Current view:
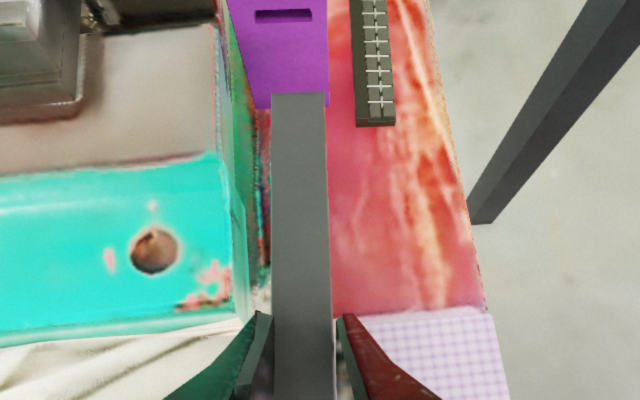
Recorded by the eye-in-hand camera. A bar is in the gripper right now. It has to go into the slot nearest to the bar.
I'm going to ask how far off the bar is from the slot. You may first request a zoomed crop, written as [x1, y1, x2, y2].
[90, 0, 450, 360]
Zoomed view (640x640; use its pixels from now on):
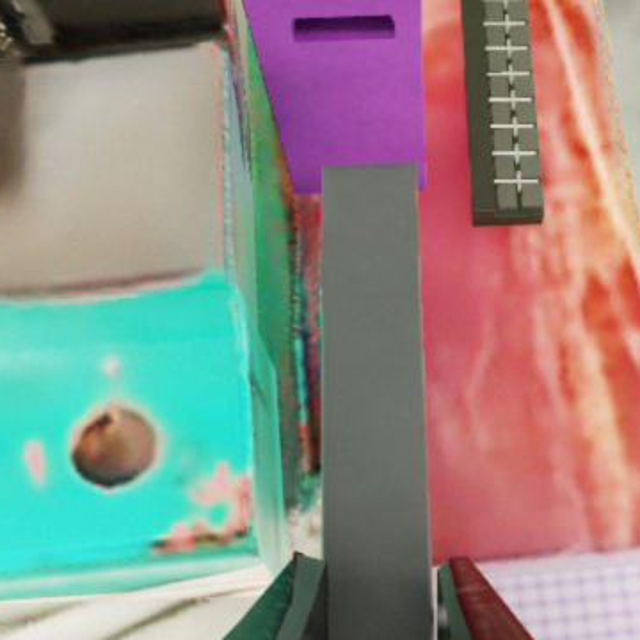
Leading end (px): [369, 166]
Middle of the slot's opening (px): [343, 28]
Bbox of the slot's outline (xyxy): [290, 15, 395, 41]
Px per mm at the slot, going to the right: 5.3
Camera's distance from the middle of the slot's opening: 19.6 cm
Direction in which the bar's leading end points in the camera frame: [-0.03, -0.93, 0.36]
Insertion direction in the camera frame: [-0.02, -0.94, 0.35]
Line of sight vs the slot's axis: 51°
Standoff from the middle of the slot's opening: 28.9 mm
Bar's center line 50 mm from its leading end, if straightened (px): [372, 434]
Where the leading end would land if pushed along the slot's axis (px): [368, 34]
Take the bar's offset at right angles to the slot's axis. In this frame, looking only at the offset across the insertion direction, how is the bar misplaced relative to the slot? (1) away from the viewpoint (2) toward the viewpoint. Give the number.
1
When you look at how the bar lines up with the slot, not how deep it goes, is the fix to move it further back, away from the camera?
No
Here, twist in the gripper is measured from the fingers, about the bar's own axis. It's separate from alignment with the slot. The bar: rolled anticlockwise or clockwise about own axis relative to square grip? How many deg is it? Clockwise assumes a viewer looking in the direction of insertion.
Anticlockwise, 2°
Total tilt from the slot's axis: 1°
